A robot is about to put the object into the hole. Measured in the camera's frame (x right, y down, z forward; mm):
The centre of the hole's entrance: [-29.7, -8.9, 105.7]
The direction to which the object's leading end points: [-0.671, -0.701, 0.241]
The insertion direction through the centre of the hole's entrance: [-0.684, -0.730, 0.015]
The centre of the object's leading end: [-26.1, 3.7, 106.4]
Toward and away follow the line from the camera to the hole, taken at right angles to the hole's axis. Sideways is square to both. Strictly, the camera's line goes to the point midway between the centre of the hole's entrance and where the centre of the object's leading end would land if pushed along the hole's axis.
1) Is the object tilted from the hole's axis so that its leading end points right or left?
right

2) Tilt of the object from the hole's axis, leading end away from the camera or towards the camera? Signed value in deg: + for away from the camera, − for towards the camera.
13

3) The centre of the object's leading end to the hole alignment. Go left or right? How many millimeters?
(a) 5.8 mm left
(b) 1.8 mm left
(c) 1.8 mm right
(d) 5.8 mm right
d

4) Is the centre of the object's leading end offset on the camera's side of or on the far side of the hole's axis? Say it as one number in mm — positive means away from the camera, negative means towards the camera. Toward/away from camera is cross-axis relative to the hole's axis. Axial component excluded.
1.9
